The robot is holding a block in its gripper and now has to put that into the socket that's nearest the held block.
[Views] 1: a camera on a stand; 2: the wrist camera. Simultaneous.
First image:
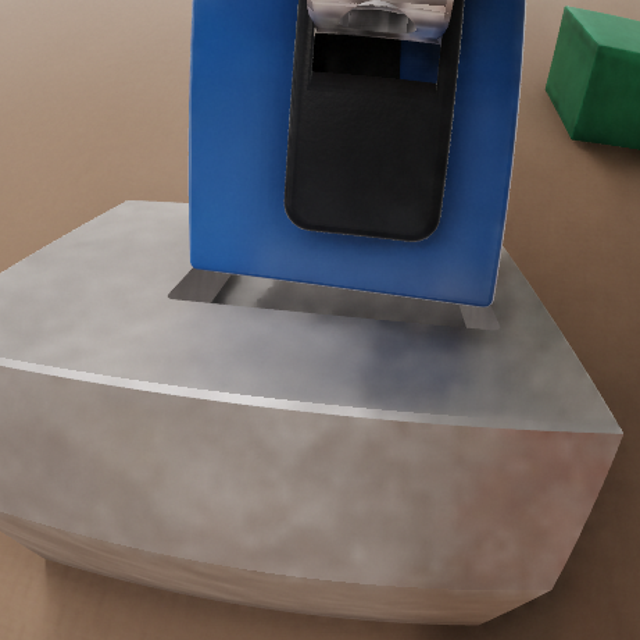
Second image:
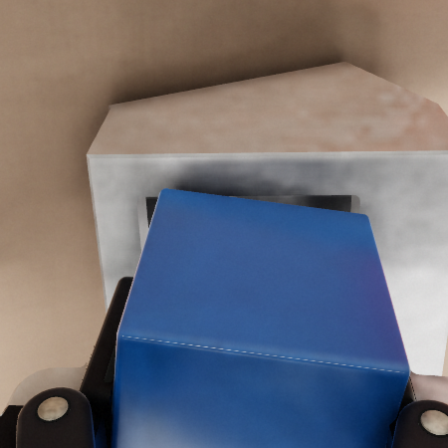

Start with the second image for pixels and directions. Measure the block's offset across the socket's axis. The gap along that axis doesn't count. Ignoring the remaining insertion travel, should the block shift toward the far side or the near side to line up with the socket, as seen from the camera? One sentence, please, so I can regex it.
It should shift toward the far side.

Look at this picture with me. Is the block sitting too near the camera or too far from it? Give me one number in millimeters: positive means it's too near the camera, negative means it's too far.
+3 mm

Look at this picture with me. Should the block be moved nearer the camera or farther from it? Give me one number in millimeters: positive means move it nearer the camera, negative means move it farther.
-3 mm

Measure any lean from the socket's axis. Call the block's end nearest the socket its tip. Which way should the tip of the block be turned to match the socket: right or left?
Left

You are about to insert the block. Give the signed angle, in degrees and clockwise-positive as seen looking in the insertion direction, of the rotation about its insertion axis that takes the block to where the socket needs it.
-8°
